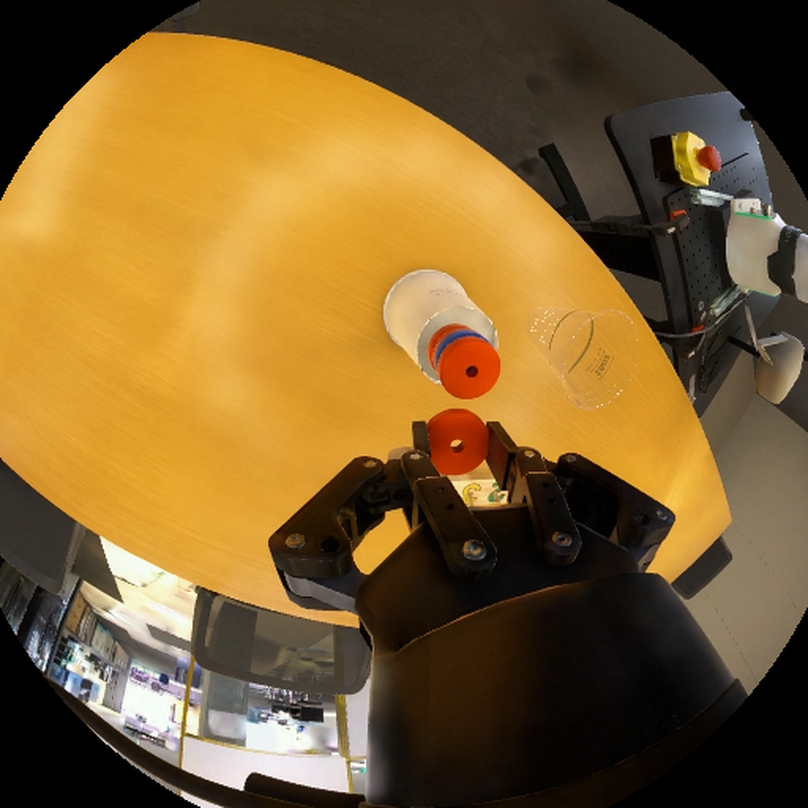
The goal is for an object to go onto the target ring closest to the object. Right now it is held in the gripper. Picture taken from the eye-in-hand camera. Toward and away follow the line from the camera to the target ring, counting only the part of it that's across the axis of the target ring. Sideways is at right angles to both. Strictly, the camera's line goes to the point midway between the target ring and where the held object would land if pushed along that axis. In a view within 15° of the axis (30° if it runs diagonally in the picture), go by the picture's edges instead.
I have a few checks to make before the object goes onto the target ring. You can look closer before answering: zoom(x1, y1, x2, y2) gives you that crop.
zoom(320, 320, 550, 550)
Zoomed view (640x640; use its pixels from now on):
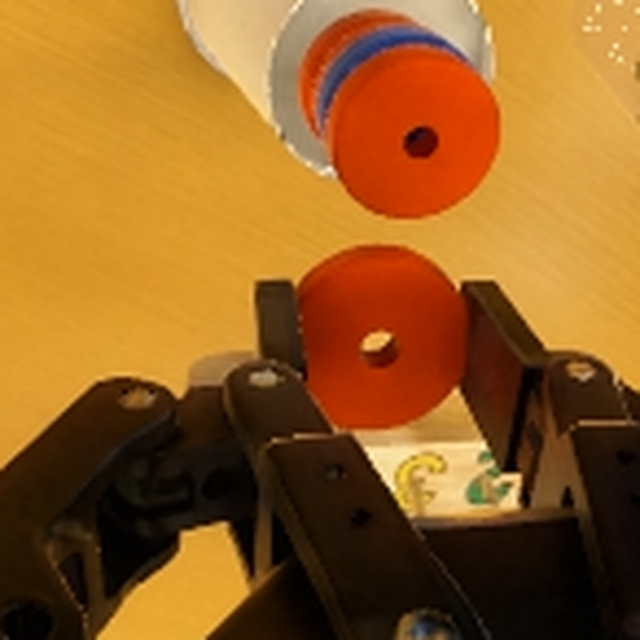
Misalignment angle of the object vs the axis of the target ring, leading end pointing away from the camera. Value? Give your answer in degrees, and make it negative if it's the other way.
+13
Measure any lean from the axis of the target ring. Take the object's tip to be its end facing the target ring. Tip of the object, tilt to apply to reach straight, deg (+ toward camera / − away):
13°
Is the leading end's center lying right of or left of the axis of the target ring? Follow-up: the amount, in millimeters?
left, 28 mm
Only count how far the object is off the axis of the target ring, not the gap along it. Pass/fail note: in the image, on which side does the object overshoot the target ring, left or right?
Left
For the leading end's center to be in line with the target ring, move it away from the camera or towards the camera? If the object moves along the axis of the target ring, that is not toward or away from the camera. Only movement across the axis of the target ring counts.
towards
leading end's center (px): (371, 329)
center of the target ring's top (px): (421, 143)
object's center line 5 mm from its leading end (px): (375, 339)
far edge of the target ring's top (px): (456, 208)
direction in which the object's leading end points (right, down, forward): [-0.02, -0.31, 0.95]
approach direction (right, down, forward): [-0.13, -0.49, 0.86]
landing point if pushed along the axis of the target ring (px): (347, 275)
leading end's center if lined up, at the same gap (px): (456, 187)
